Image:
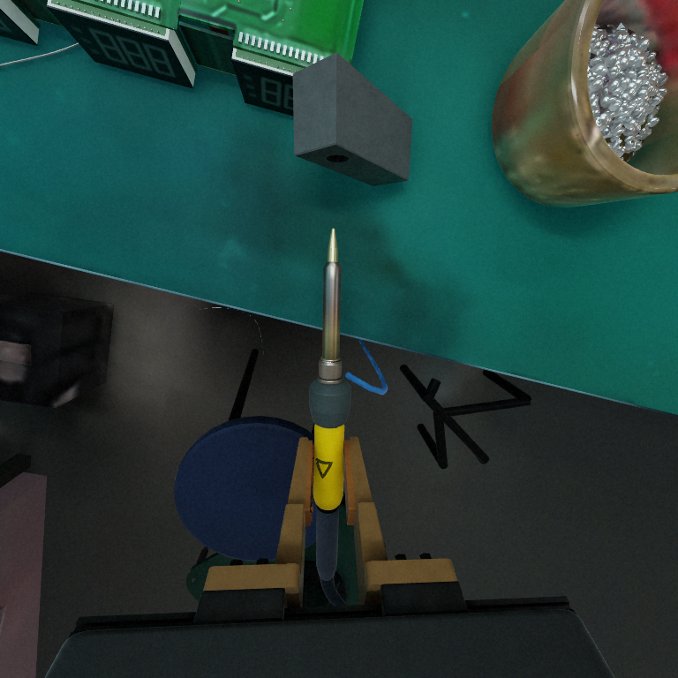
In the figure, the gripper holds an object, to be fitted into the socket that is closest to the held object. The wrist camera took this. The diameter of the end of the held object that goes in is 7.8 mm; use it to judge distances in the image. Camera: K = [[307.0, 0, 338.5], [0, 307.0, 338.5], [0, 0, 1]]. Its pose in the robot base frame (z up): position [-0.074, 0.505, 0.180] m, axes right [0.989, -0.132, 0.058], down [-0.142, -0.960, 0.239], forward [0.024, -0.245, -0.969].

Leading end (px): [333, 227]
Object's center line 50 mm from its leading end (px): [331, 344]
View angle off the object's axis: 82.9 deg
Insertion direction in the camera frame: [0.01, -0.97, -0.24]
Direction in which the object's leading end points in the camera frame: [0.03, -0.97, -0.22]
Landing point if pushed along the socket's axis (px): [333, 156]
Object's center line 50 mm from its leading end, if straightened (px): [332, 344]
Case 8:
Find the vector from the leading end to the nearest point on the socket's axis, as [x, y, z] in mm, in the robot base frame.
[1.6, -0.2, -2.1]
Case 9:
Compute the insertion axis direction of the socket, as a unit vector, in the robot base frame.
[0.14, 0.99, 0.00]
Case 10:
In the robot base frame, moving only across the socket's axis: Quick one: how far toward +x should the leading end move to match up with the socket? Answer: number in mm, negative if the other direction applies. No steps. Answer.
1.6
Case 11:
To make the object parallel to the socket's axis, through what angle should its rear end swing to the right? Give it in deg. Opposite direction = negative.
0.8
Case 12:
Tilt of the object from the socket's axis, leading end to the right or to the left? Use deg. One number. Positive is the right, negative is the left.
0.8
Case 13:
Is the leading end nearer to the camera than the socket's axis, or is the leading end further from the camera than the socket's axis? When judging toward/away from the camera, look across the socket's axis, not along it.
Nearer
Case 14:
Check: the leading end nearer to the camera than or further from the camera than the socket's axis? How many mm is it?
Nearer, 2.2 mm
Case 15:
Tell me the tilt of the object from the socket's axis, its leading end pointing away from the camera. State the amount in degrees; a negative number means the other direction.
1.0
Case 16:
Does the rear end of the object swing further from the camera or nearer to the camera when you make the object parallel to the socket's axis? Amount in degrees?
Further, 1.0 deg
